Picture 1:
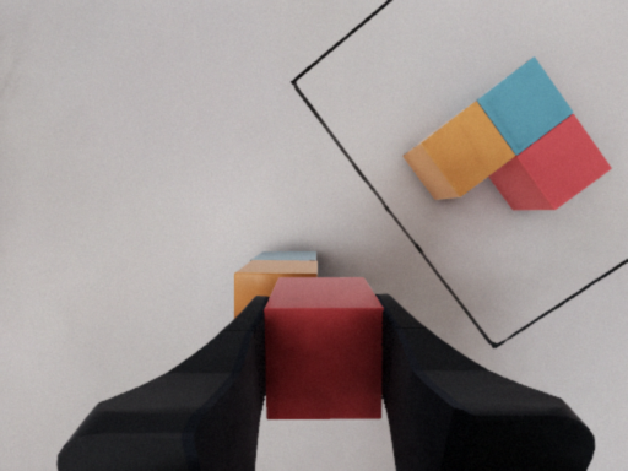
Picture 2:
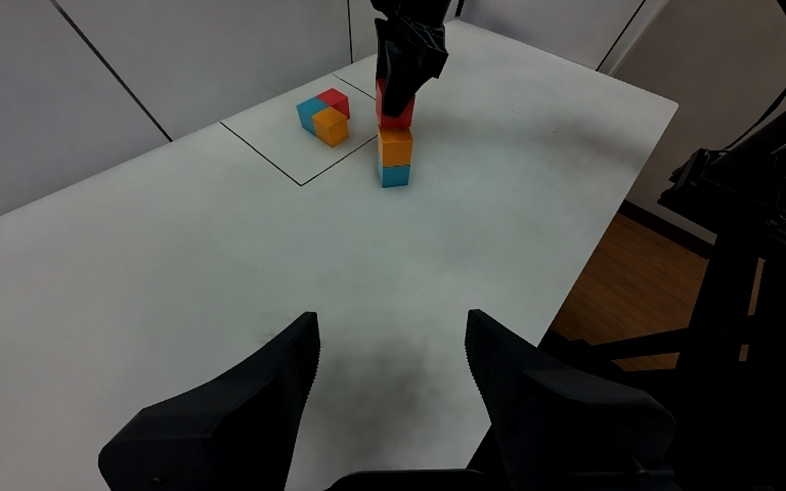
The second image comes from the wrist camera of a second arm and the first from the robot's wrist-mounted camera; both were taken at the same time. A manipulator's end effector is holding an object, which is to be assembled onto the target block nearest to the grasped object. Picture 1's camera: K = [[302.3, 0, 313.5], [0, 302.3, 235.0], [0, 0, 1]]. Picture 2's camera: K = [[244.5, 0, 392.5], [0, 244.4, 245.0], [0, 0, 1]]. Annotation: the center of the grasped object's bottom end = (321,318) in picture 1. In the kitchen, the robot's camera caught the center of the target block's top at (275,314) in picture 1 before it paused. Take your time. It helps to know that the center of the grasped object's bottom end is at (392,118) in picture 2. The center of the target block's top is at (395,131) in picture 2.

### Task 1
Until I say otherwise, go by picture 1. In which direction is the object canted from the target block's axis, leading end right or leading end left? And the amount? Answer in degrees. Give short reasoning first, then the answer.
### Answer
Leading end at (321,318)
30 mm back along its center line: (323,351)
If it were straight, that would be at (322,347)
The difference has a component of 2.1 px right
At about 2.71 px/mm, that's 2.1 / 2.71 = 0.8 mm
Its tail end leans asin(0.8 / 30) = 2° that way, so its leading end points left
Answer: 2 degrees left

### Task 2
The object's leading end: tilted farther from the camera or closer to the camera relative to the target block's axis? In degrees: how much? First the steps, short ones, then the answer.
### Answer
If it were straight, the object would be seen about 20° from end-on
It's seen about 23° from end-on
Its tail end leans 23 - 20 = 3° farther from the camera, so its leading end points closer to the camera
Answer: 3 degrees closer

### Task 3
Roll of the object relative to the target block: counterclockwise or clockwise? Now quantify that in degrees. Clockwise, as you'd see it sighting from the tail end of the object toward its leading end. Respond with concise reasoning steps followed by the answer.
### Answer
Across its leading end, its midline runs from (278,318) to (364,318)
Matched to the target block, that would run from (278,318) to (364,319)
So it's rolled about 1° counterclockwise
Answer: 1 degree counterclockwise
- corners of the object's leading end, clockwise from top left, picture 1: (278,277), (364,276), (363,359), (279,359)
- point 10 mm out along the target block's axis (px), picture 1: (271,321)
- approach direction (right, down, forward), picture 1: [0.02, -0.08, 1.00]
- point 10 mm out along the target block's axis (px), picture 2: (395,124)
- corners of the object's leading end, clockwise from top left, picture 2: (375,110), (404,109), (410,127), (380,128)
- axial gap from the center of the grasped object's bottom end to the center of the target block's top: 3.6 mm
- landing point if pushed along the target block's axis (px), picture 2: (392,121)
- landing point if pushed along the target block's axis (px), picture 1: (321,316)

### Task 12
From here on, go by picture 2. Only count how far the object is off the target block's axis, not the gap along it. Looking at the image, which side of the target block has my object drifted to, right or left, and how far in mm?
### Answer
Left, 4.1 mm

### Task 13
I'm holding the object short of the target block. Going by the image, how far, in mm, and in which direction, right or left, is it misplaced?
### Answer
4.1 mm, left
